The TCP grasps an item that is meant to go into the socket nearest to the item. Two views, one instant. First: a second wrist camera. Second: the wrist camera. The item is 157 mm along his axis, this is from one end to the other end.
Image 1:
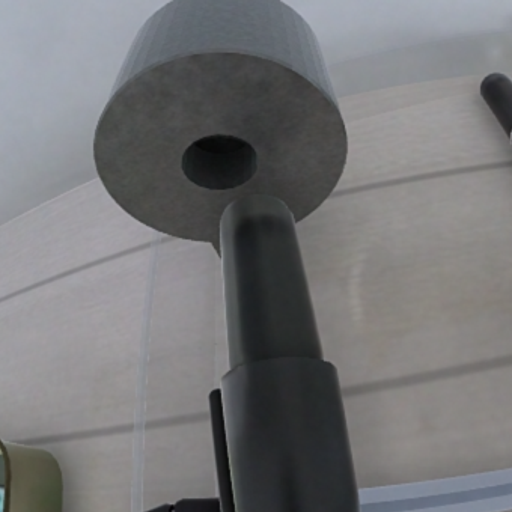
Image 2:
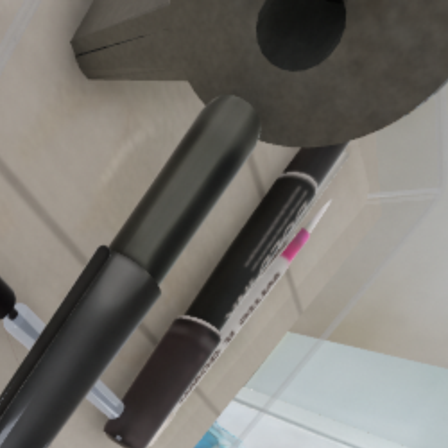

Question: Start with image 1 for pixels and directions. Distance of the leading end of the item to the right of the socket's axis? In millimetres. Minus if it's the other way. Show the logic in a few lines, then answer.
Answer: Leading end at [254, 210], socket at [219, 163]
Gap along the axis ≈ 9.6 mm
Pushed straight in, it lands at [253, 176]
Its miss has a component of 33.7 px right
Scale that way ≈ 5.27 px/mm
Offset = 33.7 / 5.27 = 6.4 mm
Final answer: 6.4
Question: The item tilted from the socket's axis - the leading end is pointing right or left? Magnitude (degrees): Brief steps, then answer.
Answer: Leading end at [254, 210]
30 mm back along its center line: [276, 365]
If it were straight, that would be at [261, 363]
The difference has a component of 15.1 px right
At about 6.83 px/mm, that's 15.1 / 6.83 = 2.2 mm
Its back end leans asin(2.2 / 30) = 4° that way, so its leading end points left
Final answer: 4° left
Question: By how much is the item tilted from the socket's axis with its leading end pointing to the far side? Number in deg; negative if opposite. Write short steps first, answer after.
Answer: If it were straight, the item would be seen about 46° from end-on
It's seen about 49° from end-on
Its back end leans 49 - 46 = 3° to the far side, so its leading end points to the near side
Final answer: -3
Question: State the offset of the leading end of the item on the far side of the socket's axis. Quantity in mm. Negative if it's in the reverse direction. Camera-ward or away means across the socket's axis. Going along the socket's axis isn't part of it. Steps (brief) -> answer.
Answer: Image 1: leading end at [254, 210], socket at [219, 163]
Image 2: leading end at [236, 116], socket at [298, 27]
Let g be the gap along the axis, d the offset away from image 1's camera, and s the offset to the right in image 1
s ≈ 6.4 mm
In image 1 it looks 8.4 mm out along the axis: 0.64 g + 0.77 d - 0.04 s = 8.4
In image 2 it looks -0.1 mm across the axis (right is positive): -0.89 d + 0.45 s = -0.1
Solving: g = 9.5 mm, d = 3.3 mm
Final answer: 3.3
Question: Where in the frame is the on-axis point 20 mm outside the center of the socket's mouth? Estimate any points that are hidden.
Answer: [217, 243]
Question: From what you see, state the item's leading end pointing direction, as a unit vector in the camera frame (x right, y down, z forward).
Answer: [-0.14, -0.92, 0.36]
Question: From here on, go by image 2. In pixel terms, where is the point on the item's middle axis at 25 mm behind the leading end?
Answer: [149, 242]
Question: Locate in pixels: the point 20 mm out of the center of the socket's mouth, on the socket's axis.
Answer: [217, 146]
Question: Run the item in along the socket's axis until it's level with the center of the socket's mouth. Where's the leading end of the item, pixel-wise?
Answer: [271, 64]
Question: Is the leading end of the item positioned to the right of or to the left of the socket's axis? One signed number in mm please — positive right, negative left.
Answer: -0.1
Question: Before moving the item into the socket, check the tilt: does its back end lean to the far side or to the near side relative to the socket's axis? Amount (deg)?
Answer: 5° to the far side
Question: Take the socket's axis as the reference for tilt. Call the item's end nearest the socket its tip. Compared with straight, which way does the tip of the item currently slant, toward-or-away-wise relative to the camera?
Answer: Toward the camera
